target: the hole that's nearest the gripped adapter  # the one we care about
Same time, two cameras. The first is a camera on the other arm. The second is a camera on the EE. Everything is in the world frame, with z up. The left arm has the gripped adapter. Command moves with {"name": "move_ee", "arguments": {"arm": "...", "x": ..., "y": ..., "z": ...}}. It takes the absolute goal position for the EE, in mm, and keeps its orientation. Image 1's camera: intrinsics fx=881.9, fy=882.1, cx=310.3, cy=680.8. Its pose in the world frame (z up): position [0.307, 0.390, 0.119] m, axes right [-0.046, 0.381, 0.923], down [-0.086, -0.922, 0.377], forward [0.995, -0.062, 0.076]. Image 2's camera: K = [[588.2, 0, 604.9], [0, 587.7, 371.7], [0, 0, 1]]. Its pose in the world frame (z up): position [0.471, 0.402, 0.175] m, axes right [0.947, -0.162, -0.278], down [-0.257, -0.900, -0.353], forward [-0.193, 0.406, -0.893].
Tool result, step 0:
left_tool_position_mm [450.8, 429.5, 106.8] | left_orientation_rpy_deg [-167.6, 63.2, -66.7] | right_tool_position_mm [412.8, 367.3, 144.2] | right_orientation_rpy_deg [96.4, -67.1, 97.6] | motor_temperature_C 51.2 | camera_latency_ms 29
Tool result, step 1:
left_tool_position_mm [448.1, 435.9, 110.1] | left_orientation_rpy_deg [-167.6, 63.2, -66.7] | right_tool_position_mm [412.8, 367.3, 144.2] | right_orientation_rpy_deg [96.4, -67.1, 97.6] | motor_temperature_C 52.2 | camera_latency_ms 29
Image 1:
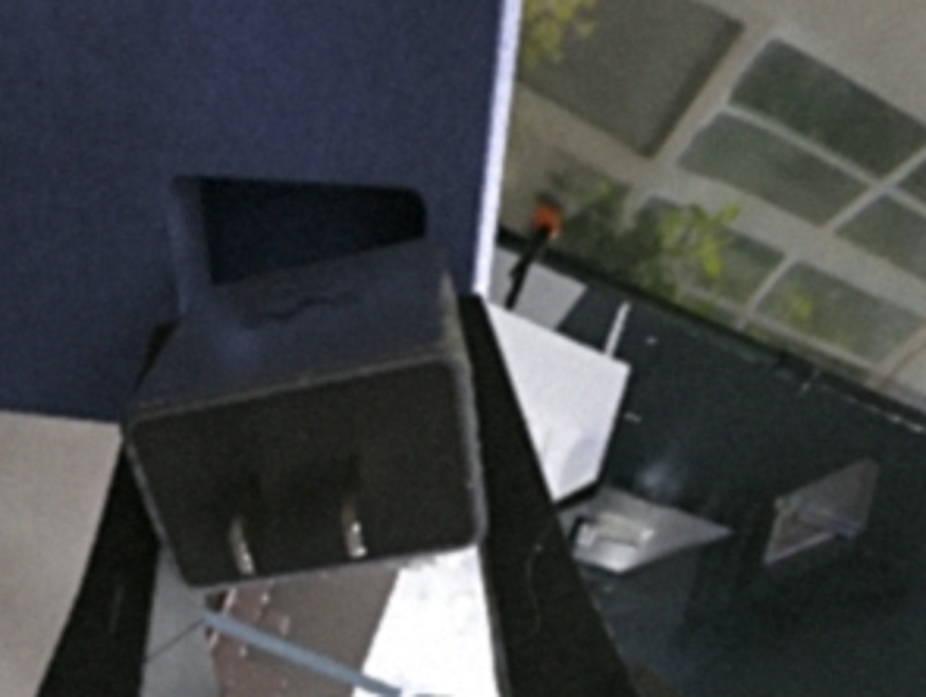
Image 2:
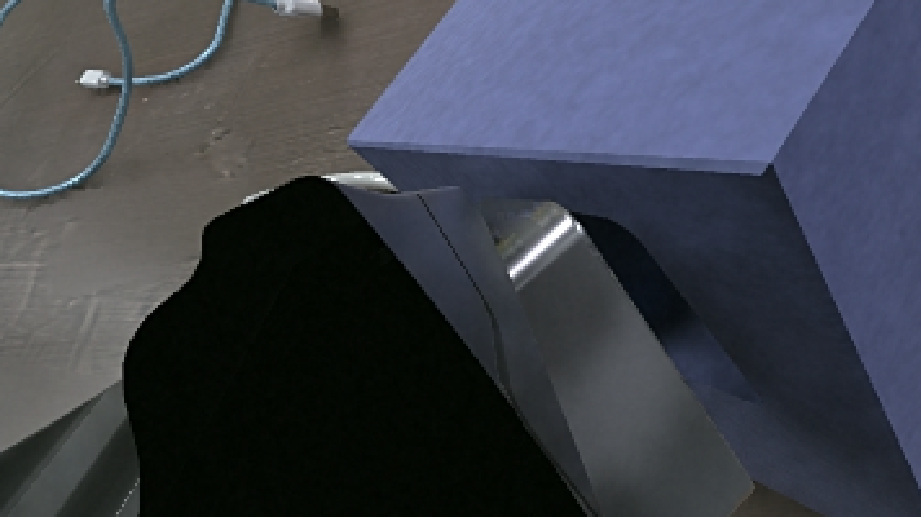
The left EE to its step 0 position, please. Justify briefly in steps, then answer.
Now at [448.1, 435.9, 110.1]
Move by [2.7, -6.4, -3.3]
x: 448.1 + 2.7 = 450.8
y: 435.9 - 6.4 = 429.5
z: 110.1 - 3.3 = 106.8
Final answer: {"name": "move_ee", "arguments": {"arm": "left", "x": 450.8, "y": 429.5, "z": 106.8}}
